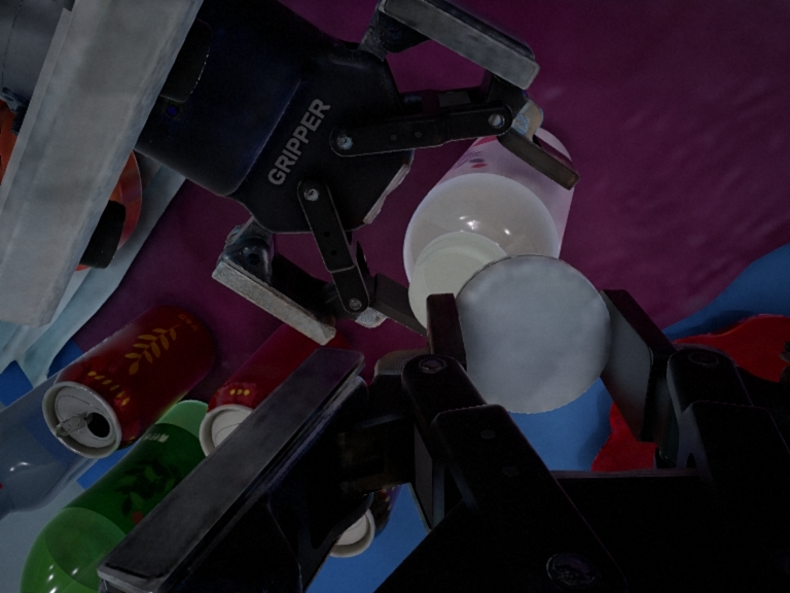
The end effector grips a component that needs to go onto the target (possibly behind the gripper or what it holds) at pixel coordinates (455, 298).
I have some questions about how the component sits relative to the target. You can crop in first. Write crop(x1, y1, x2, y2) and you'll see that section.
crop(270, 30, 740, 500)
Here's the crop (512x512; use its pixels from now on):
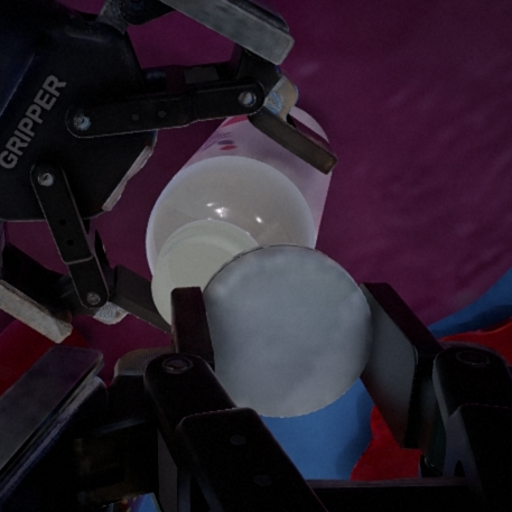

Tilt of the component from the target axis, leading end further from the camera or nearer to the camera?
further

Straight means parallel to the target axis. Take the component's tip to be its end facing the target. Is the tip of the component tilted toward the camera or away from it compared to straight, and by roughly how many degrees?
Away from the camera, 11°

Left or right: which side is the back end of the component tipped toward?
Right

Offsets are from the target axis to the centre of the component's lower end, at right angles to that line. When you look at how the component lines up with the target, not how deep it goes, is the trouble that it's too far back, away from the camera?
No

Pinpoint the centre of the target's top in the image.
(202, 292)

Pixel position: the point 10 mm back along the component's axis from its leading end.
(284, 338)

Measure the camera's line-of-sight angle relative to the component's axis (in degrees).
22

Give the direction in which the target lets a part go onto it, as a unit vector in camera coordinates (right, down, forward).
[0.28, -0.40, 0.87]

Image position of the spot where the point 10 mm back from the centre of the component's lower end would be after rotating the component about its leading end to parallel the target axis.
(272, 342)

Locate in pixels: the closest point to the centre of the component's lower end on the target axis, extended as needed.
(155, 388)

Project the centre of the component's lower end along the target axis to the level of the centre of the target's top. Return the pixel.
(298, 235)
